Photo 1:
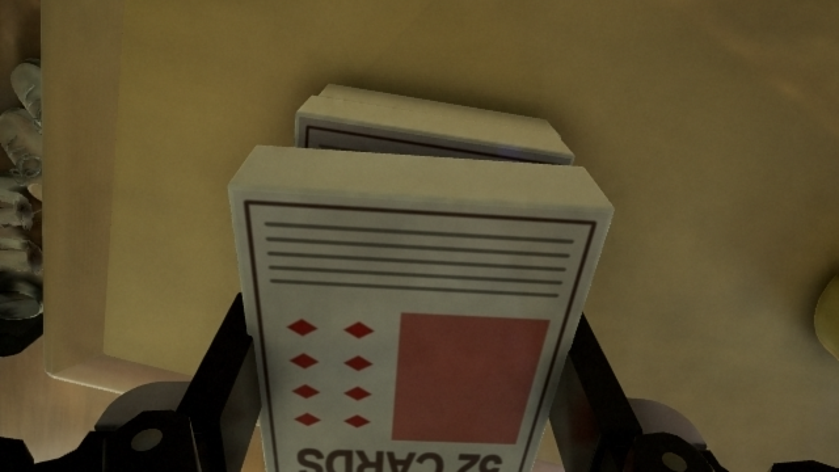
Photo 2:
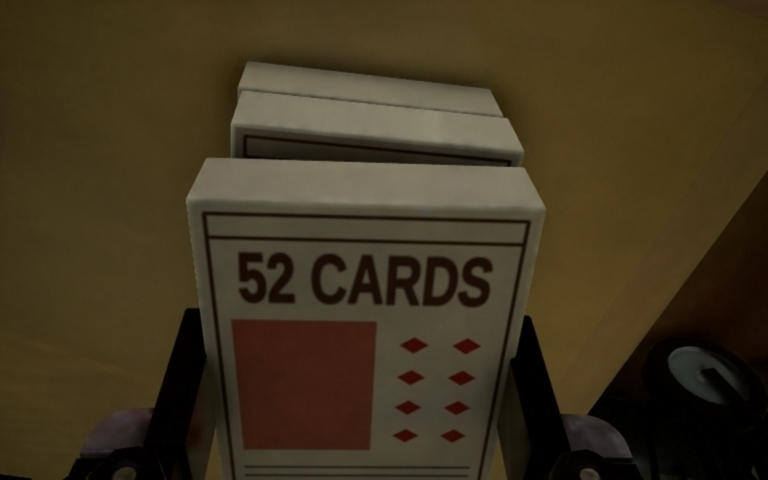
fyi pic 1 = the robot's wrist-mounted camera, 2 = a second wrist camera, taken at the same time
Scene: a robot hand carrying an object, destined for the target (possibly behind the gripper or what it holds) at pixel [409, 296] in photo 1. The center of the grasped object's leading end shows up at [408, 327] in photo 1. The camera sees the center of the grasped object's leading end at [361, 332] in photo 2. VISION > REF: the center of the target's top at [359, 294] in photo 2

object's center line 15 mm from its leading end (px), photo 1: [407, 374]
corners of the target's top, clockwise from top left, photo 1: [293, 109], [578, 154], [491, 428], [280, 404]
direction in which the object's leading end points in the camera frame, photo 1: [-0.02, -0.52, 0.85]
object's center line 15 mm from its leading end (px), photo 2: [361, 376]
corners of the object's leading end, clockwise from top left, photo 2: [205, 156], [525, 166], [472, 459], [237, 457]
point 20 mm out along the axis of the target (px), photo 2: [361, 350]
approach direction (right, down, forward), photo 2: [-0.05, -0.58, 0.81]
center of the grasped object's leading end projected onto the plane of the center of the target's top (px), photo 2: [359, 295]
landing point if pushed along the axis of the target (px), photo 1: [409, 295]
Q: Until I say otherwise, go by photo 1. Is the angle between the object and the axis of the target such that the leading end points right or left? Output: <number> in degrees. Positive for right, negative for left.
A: -1
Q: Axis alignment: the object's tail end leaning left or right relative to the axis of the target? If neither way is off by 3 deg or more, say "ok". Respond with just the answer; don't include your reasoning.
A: ok
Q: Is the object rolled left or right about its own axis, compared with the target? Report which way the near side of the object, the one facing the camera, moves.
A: left
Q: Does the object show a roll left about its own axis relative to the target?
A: yes
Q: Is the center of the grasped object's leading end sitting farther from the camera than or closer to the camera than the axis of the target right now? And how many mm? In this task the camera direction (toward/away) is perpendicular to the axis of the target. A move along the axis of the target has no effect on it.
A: 0 mm
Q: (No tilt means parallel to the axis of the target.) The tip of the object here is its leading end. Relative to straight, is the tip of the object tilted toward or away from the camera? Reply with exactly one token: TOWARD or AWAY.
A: TOWARD
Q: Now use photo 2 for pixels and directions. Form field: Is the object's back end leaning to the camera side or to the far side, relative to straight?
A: The back end leans 4° to the camera side.
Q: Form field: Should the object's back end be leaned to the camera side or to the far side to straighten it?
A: The back end should be leaned 4° to the far side.
